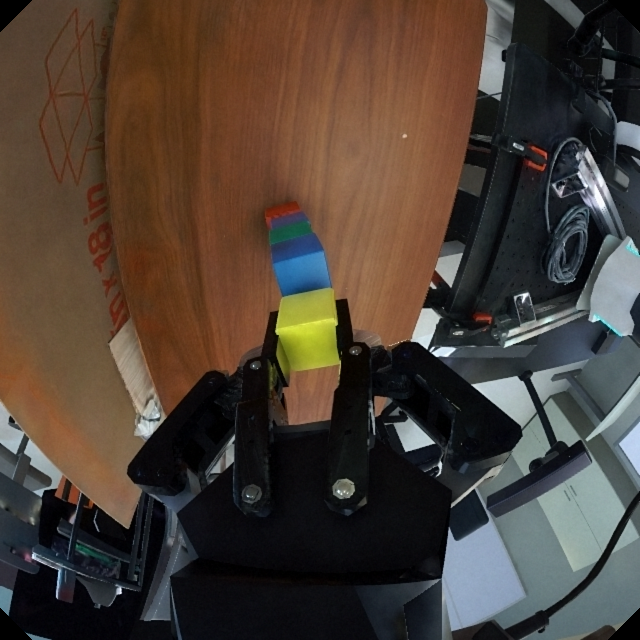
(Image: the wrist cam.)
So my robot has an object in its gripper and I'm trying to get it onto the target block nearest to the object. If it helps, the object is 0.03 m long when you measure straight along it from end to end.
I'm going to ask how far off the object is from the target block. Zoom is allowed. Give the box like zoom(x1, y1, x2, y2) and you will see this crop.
zoom(230, 200, 420, 390)
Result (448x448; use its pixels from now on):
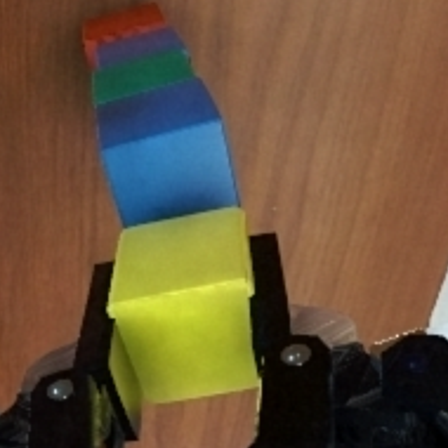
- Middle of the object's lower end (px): (195, 265)
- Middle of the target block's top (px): (188, 241)
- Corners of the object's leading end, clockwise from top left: (118, 227), (243, 201), (267, 301), (153, 323)
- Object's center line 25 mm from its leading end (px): (194, 333)
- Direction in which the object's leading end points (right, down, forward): [-0.01, -0.58, 0.81]
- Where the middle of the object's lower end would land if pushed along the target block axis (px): (188, 244)
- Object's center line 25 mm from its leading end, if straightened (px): (215, 333)
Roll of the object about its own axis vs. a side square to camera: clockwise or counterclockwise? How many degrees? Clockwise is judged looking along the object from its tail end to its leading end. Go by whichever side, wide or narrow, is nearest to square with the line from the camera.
Counterclockwise, 15°
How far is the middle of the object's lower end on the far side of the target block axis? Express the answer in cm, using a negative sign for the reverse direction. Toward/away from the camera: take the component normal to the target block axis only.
0.06
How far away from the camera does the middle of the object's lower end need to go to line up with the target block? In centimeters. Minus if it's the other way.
-0.06
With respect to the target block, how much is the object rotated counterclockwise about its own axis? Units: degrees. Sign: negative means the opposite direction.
1
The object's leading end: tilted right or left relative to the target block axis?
Right
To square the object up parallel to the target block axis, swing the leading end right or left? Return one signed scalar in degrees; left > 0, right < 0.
10
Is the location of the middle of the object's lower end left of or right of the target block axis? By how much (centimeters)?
Left, 0.02 cm
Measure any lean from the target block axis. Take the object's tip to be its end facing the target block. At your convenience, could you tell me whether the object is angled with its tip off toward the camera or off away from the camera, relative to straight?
Away
